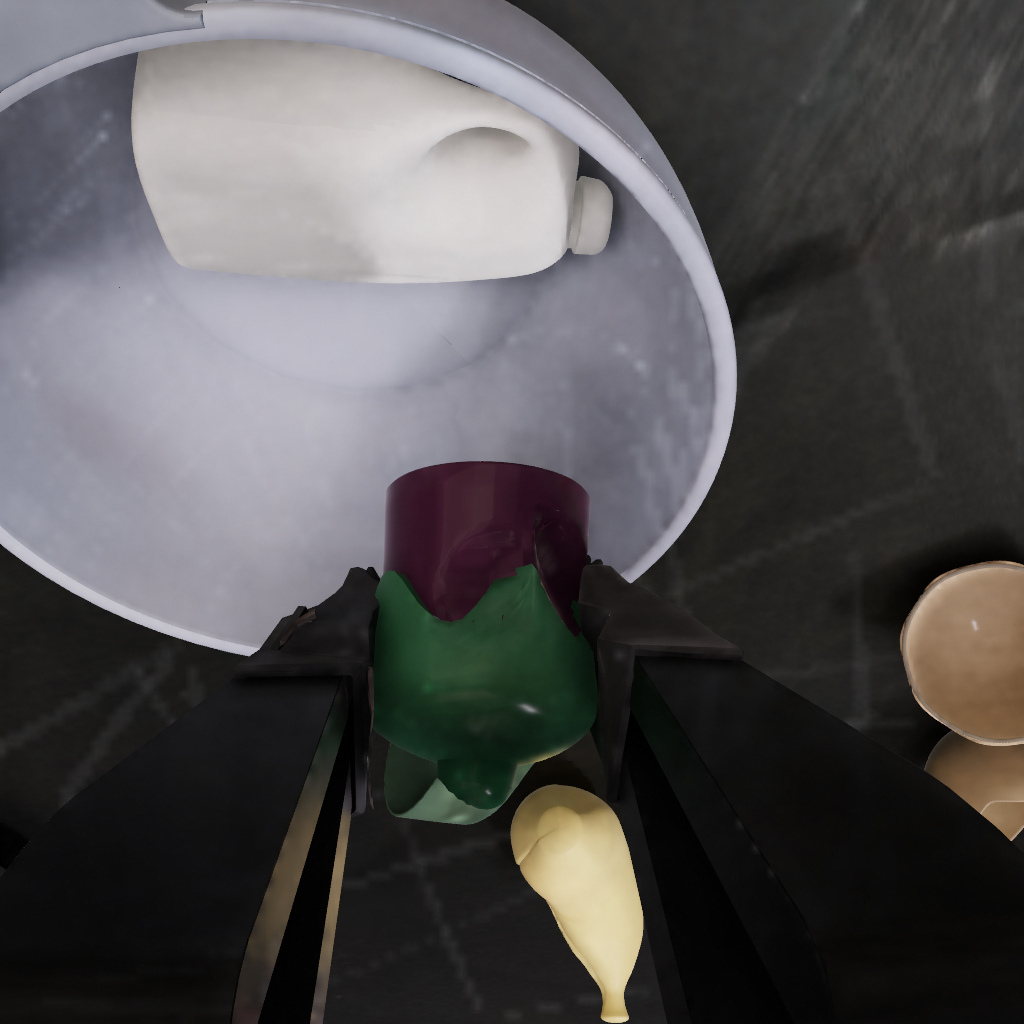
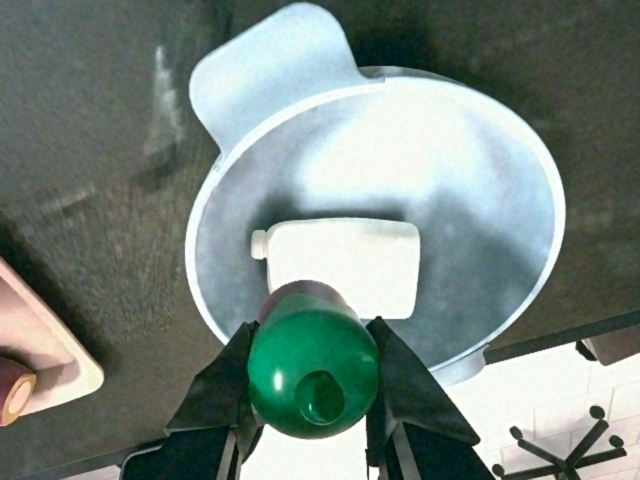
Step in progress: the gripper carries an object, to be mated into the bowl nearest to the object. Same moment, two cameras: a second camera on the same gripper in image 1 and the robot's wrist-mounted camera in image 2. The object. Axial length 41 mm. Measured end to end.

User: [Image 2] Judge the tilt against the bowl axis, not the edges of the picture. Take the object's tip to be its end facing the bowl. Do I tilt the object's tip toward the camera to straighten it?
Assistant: Yes.

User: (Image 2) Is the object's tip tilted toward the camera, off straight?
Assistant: No.

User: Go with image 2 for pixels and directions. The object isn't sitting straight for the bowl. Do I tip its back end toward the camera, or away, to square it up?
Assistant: Away

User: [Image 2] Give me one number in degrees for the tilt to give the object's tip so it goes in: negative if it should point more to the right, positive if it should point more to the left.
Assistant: -6°

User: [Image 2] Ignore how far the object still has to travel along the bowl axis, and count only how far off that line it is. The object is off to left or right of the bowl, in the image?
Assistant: Left
